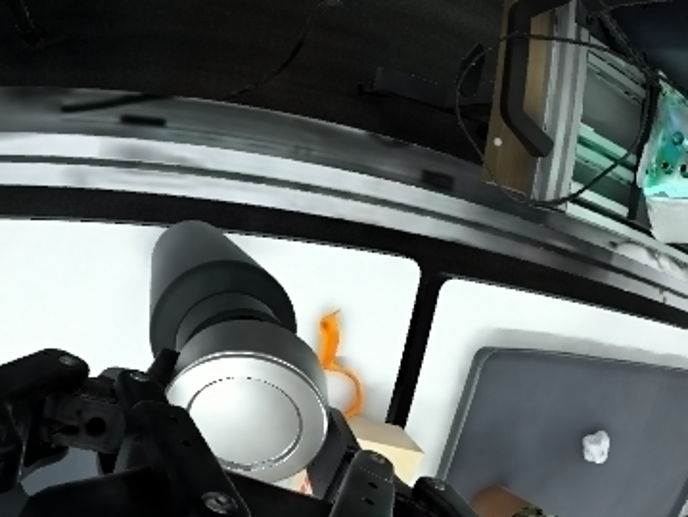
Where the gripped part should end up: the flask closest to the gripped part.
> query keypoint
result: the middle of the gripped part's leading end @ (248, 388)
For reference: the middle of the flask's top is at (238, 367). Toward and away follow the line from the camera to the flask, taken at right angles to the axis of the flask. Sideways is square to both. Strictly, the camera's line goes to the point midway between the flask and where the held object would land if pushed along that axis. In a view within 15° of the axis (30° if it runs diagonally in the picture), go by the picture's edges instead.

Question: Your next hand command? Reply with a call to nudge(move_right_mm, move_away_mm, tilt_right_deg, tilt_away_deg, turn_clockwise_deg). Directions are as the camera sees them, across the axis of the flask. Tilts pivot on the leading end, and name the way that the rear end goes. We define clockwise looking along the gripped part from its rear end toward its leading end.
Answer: nudge(0.0, 0.3, 18, -4, 0)
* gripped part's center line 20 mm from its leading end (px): (243, 423)
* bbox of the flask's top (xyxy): [178, 308, 297, 420]
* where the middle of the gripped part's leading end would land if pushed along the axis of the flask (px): (238, 366)
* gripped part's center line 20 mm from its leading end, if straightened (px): (259, 414)
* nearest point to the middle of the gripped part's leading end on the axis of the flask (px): (249, 389)
